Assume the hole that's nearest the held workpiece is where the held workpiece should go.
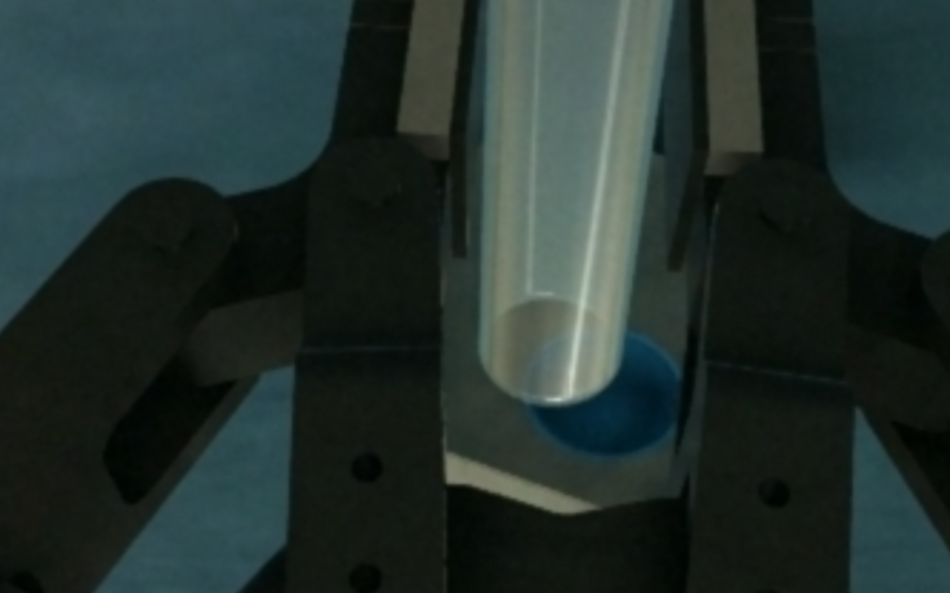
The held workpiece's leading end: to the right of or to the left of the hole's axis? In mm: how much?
9.0 mm left
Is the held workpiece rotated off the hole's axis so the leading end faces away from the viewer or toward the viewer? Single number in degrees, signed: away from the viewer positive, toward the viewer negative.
0
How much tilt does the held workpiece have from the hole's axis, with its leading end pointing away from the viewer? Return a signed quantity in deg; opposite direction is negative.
0
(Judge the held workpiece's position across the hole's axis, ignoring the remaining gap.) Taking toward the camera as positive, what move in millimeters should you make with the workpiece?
-9.3 mm
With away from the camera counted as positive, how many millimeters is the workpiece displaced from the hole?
-9.3 mm
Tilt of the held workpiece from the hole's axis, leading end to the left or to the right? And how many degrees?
0 degrees
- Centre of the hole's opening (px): (604, 391)
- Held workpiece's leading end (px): (550, 349)
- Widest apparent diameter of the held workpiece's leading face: 144 px
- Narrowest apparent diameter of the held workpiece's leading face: 113 px
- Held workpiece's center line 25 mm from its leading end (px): (560, 233)
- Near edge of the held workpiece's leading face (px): (542, 407)
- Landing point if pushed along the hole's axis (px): (543, 431)
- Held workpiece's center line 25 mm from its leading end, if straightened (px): (560, 234)
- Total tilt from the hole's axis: 0 degrees
